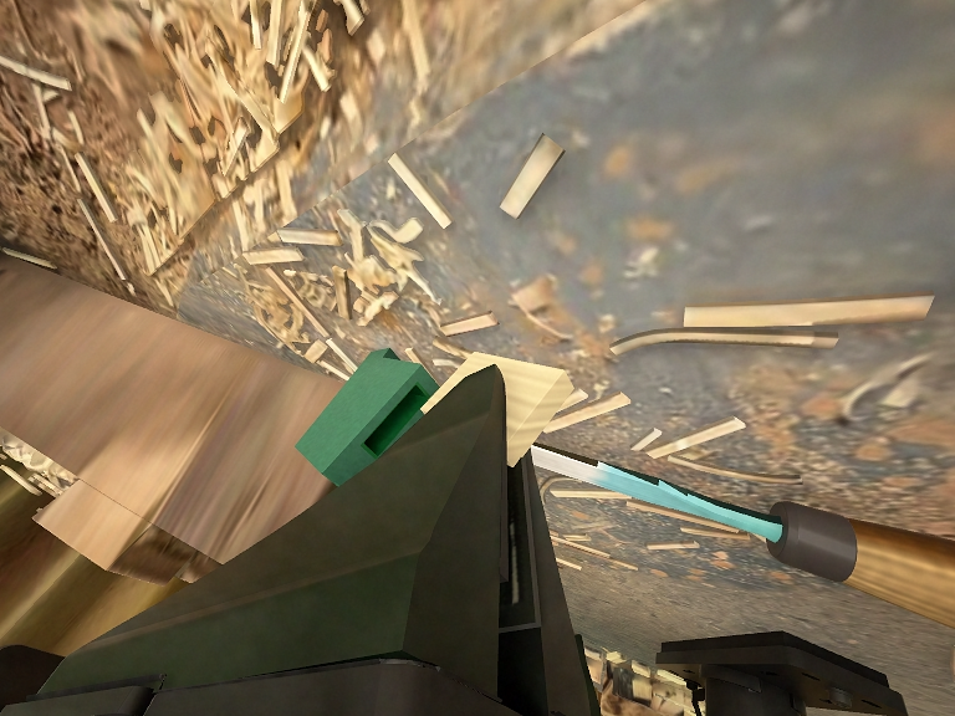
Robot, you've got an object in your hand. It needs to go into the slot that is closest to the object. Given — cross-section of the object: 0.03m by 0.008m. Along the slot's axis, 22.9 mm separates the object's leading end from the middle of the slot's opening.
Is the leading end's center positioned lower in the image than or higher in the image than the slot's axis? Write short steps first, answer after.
Leading end at (453, 386), slot at (397, 419)
Gap along the axis ≈ 22.9 mm
Pushed straight in, it lands at (421, 378)
Its miss has a component of 45.7 px up in the image
Scale that way ≈ 2.46 px/mm
Offset = 45.7 / 2.46 = 18.6 mm
=> Higher
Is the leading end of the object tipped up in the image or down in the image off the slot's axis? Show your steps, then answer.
Leading end at (453, 386)
30 mm back along its center line: (506, 405)
If it were straight, that would be at (511, 399)
The difference has a component of 7.7 px down in the image
At about 3.27 px/mm, that's 7.7 / 3.27 = 2.4 mm
Its back end leans asin(2.4 / 30) = 5° that way, so its leading end points up in the image
=> Up
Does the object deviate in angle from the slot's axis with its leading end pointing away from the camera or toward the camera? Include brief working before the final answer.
If it were straight, the object would be seen about 38° from end-on
It's seen about 35° from end-on
Its back end leans 38 - 35 = 3° toward the camera, so its leading end points away from the camera
=> Away
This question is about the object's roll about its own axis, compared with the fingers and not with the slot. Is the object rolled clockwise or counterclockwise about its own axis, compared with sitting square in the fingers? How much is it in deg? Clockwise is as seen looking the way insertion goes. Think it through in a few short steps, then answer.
Across its leading end, its midline runs from (426, 416) to (479, 358)
Square in the fingers, that would run from (426, 416) to (479, 358)
So it's rolled about 0°
=> 0°
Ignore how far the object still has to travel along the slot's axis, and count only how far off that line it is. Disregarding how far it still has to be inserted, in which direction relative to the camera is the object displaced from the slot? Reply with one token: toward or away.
away
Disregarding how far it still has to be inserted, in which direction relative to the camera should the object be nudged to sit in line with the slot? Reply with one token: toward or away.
toward
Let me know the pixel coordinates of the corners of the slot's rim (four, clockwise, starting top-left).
(415, 384), (427, 398), (377, 456), (363, 443)
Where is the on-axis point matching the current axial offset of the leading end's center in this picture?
(428, 432)
